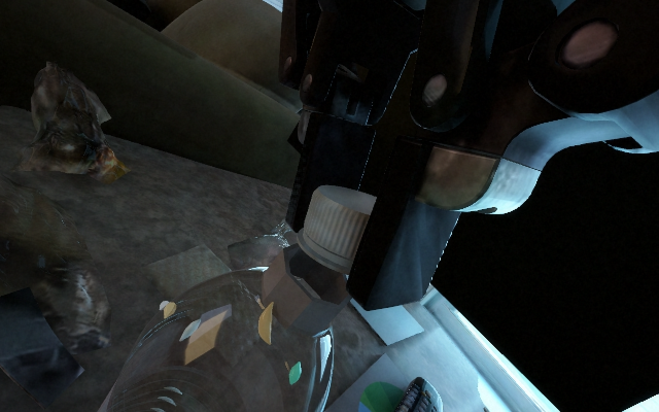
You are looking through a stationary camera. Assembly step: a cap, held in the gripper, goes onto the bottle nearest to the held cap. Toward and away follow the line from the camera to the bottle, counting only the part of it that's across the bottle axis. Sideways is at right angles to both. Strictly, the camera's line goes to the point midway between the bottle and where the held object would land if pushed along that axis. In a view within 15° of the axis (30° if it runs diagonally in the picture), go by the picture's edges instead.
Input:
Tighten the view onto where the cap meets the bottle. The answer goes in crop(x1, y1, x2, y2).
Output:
crop(260, 180, 430, 350)
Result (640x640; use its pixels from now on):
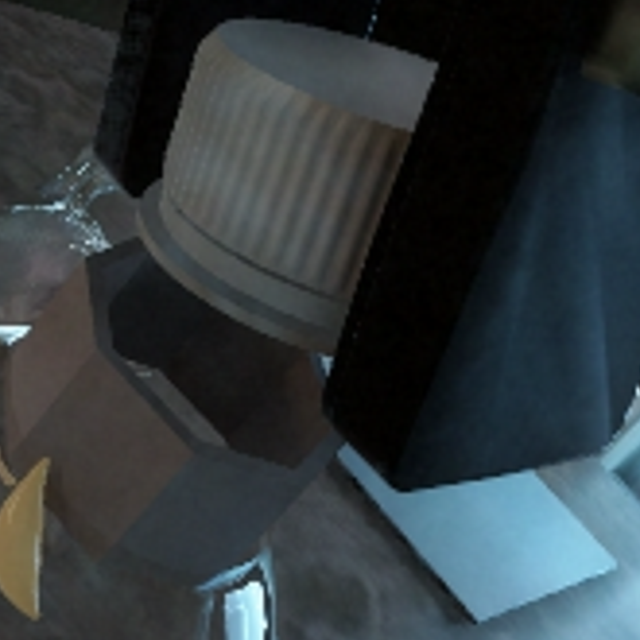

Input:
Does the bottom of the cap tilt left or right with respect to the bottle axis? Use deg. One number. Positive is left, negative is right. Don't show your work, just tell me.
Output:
-20

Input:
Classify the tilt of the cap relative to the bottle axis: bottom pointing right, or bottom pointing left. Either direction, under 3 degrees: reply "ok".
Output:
Right

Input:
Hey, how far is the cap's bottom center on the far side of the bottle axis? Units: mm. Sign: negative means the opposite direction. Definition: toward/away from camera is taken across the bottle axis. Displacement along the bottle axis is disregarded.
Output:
6.1

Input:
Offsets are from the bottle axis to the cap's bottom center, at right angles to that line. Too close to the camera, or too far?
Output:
Too far.

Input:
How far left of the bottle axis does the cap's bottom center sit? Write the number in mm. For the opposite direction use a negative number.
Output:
-2.0

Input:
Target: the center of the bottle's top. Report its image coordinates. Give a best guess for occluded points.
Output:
(219, 348)

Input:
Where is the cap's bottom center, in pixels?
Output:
(326, 265)

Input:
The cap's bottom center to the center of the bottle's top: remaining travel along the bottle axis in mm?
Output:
8.2 mm

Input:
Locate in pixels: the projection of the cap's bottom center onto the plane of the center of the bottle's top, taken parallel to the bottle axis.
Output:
(265, 336)
